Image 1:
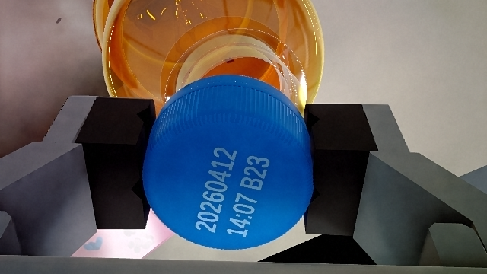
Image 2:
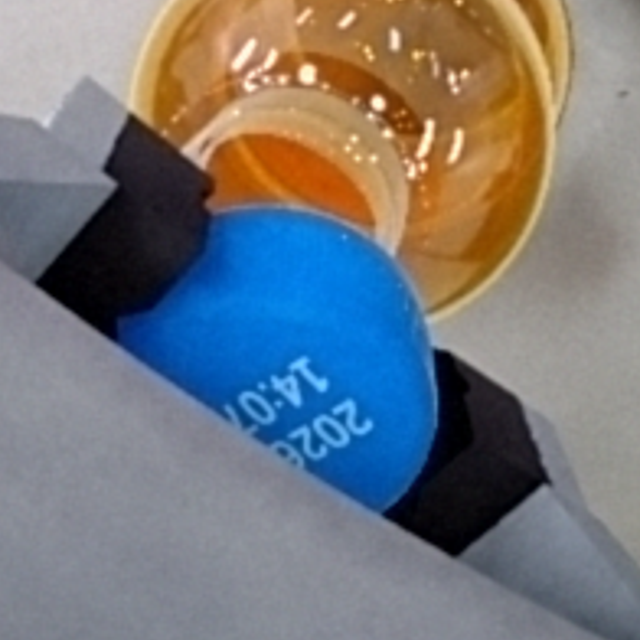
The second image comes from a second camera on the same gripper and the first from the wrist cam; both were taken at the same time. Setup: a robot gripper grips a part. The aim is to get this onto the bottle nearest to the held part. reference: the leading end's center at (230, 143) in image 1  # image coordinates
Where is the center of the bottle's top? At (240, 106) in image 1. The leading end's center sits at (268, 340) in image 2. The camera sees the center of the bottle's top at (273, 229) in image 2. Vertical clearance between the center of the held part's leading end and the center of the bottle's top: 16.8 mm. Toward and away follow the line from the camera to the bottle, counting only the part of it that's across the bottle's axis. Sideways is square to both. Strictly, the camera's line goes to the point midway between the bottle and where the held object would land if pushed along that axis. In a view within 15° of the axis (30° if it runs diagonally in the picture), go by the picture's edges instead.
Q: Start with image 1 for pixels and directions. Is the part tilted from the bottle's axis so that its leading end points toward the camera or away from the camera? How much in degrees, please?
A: 0°

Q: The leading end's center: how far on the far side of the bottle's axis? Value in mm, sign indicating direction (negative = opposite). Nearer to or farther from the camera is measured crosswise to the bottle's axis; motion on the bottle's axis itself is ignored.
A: -2.2
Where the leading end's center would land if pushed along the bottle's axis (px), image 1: (215, 108)
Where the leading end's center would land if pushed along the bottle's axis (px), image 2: (311, 263)

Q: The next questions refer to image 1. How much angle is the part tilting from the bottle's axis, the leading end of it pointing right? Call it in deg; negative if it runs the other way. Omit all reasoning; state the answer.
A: 14

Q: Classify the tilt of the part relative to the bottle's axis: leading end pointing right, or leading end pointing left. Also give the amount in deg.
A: Right, 14°

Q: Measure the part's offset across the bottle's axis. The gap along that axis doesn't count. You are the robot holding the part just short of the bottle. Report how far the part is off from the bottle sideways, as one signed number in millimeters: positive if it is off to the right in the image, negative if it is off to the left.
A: -4.9 mm

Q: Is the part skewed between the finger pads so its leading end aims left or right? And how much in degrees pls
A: Right, 1°
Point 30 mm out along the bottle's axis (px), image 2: (172, 374)
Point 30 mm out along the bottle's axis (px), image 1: (278, 176)
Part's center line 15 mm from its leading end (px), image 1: (226, 194)

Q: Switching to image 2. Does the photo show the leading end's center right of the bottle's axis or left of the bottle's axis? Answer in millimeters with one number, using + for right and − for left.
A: 5.3

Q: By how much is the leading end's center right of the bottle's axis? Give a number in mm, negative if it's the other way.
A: 5.3
